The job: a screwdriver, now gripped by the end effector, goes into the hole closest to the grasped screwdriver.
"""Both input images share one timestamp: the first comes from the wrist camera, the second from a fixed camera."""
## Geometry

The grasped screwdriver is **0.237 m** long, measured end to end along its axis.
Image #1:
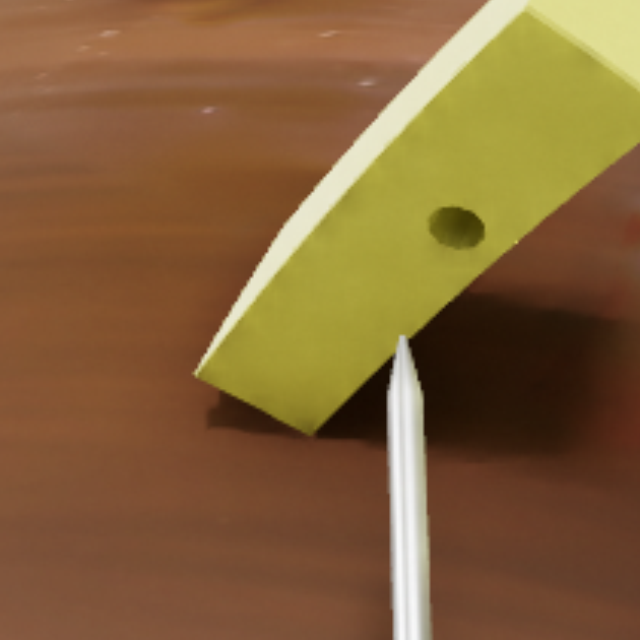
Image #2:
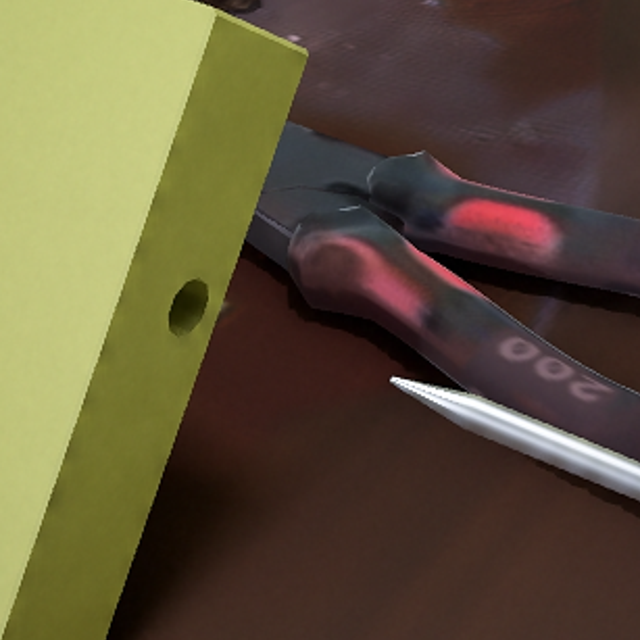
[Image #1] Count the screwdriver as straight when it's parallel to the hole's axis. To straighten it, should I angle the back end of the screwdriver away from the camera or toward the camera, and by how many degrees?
Toward the camera, 8.5 degrees

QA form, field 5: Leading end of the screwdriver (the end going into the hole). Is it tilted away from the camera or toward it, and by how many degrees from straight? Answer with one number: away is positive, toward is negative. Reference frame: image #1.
-8.5°

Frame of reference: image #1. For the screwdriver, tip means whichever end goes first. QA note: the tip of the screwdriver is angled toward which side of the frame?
Left

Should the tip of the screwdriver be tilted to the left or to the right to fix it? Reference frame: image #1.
The tip should be tilted to the right.

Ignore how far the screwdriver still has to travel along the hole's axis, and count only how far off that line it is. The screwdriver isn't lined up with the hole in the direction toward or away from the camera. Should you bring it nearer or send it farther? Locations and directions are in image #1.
Farther

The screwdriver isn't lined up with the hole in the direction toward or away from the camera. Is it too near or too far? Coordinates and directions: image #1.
Too near

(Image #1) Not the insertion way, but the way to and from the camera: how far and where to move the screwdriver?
1.8 mm farther from the camera
